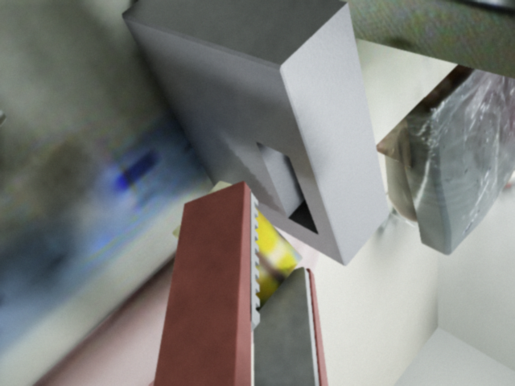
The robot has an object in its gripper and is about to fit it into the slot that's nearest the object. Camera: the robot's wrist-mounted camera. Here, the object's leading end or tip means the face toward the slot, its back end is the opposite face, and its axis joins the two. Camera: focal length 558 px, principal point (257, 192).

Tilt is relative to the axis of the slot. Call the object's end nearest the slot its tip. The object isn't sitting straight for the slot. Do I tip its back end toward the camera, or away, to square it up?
Toward
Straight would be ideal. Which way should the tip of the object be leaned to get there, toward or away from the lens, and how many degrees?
Away from the lens, 7°
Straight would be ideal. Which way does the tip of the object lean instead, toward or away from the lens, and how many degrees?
Toward the lens, 7°
